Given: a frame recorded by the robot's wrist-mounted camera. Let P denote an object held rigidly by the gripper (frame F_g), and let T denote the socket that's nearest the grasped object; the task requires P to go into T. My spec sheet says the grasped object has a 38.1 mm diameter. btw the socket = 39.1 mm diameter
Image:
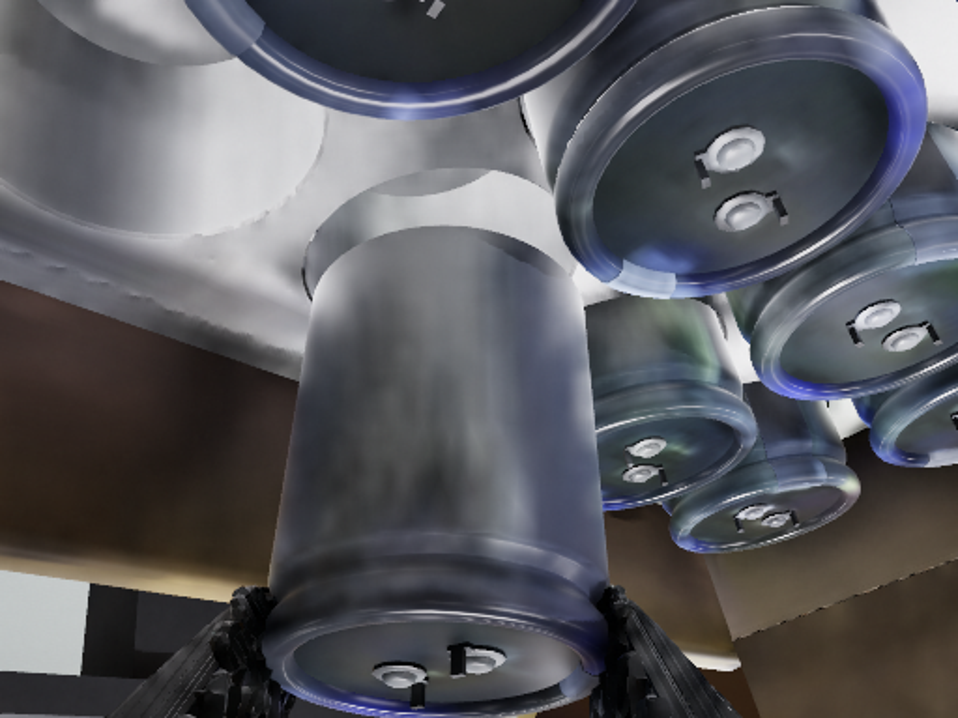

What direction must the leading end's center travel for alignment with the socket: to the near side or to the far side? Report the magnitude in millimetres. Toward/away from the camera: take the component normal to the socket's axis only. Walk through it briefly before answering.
Leading end at (449, 316), socket at (443, 270)
Gap along the axis ≈ 7.0 mm
Pushed straight in, it lands at (442, 278)
Its miss has a component of 8.0 px to the far side
Scale that way ≈ 4.31 px/mm
Offset = 8.0 / 4.31 = 1.9 mm
Final answer: 1.9 mm to the near side

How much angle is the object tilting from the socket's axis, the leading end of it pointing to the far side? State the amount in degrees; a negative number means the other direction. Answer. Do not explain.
+5

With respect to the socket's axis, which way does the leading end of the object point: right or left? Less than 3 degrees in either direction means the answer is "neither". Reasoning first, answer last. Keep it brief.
Leading end at (449, 316)
50 mm back along its center line: (437, 676)
If it were straight, that would be at (507, 679)
The difference has a component of 66.6 px left
At about 9.21 px/mm, that's 66.6 / 9.21 = 7.2 mm
Its tail end leans asin(7.2 / 50) = 8° that way, so its leading end points right
Final answer: Right
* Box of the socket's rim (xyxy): [307, 171, 578, 347]
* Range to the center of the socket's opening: 12.5 cm
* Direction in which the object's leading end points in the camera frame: [0.00, -0.80, 0.60]
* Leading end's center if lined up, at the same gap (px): (450, 309)
